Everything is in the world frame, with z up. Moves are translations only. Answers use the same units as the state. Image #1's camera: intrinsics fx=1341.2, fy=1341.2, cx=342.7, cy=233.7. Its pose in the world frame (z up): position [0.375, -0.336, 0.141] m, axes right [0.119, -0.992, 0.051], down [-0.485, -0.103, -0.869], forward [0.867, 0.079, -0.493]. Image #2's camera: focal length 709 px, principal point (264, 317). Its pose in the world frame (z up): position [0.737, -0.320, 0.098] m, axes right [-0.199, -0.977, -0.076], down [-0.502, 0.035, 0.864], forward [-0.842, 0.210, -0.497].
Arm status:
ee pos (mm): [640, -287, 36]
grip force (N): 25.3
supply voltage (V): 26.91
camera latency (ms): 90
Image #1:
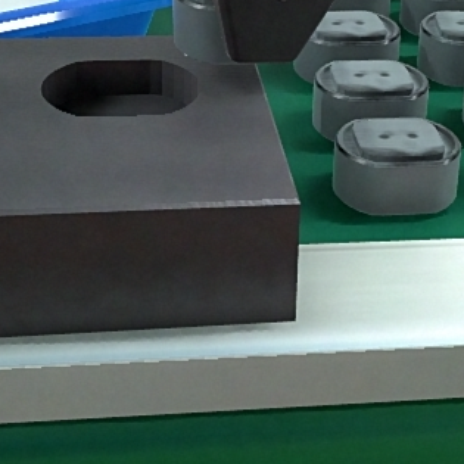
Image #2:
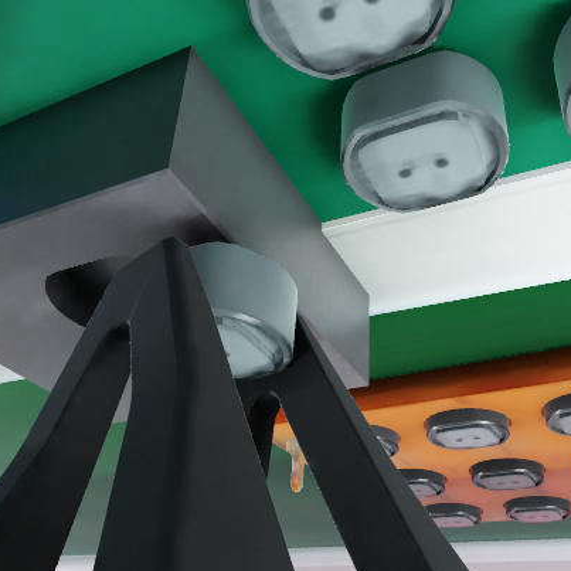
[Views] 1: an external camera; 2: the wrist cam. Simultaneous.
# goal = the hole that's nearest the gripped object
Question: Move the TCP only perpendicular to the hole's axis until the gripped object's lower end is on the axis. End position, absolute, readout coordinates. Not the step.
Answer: [626, -265, 36]
